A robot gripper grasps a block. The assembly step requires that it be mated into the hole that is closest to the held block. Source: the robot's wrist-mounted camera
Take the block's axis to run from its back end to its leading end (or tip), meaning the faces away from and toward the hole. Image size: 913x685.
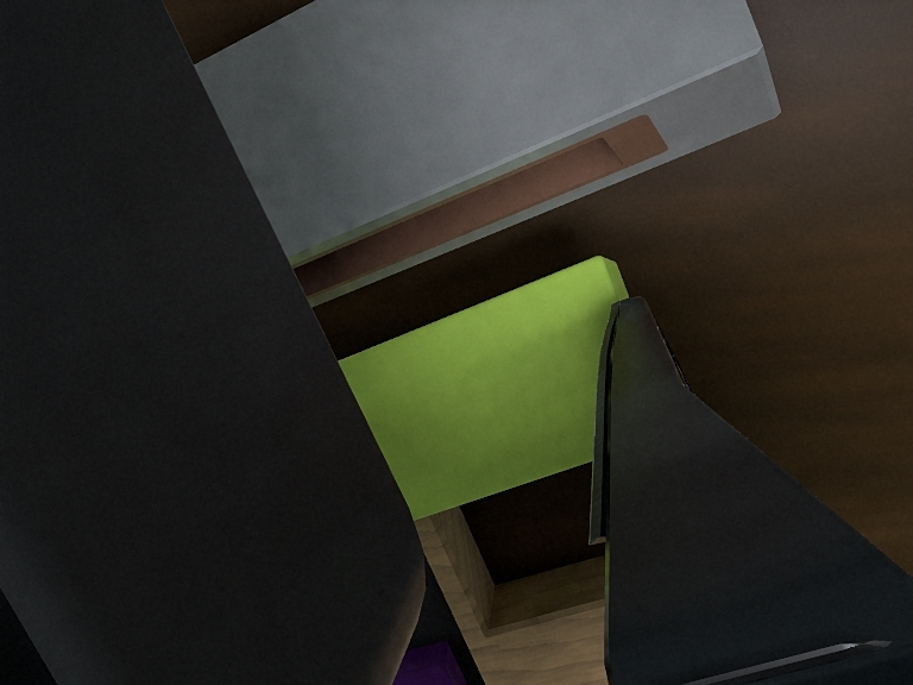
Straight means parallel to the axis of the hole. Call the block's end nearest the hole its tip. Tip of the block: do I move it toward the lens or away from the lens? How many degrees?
Away from the lens, 8°

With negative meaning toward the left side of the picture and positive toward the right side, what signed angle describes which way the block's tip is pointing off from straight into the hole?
-4°

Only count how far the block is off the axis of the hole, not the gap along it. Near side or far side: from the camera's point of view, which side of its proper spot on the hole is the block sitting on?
Far side

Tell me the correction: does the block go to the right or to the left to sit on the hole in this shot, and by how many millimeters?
To the right, 2.3 millimeters

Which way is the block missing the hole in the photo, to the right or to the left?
It's missing it to the left.
